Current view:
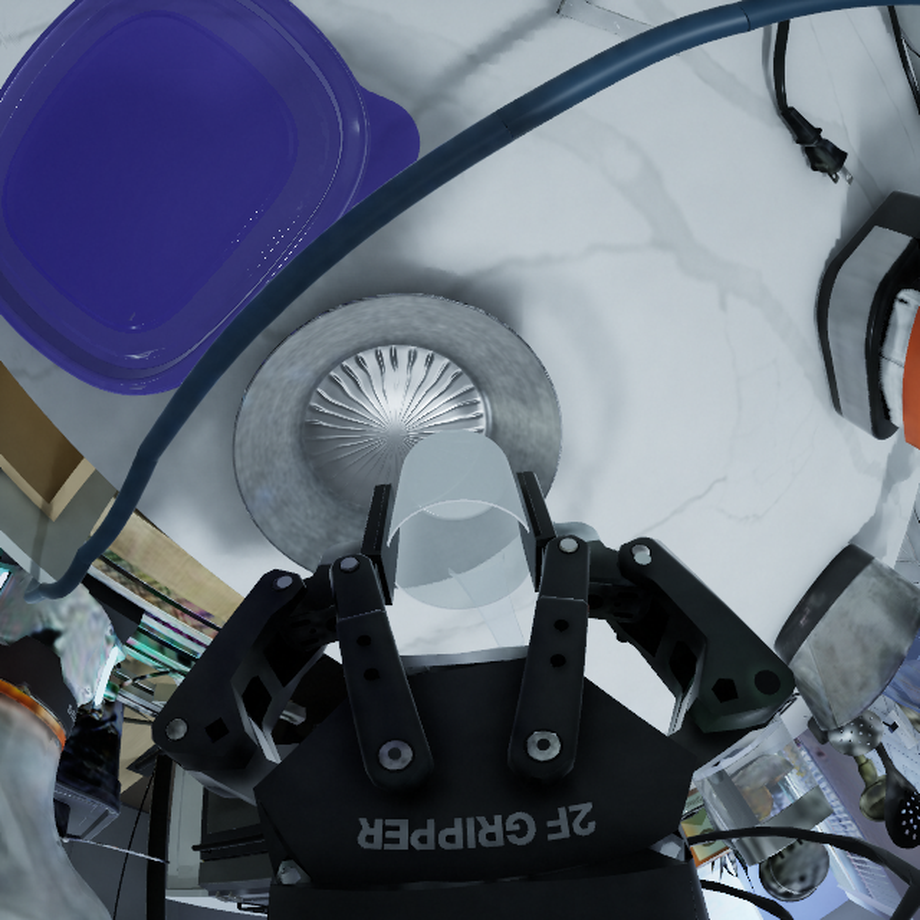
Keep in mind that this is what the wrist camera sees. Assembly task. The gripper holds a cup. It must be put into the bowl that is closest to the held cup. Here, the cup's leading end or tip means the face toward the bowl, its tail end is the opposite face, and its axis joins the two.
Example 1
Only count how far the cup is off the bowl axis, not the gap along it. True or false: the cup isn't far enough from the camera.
False
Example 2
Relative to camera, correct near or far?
Near
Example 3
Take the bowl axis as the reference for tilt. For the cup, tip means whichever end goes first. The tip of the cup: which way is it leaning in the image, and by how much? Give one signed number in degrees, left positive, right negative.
-11°
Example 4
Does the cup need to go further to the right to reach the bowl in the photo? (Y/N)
N
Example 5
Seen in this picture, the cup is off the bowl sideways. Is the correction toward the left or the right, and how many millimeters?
Toward the left, 18.4 mm
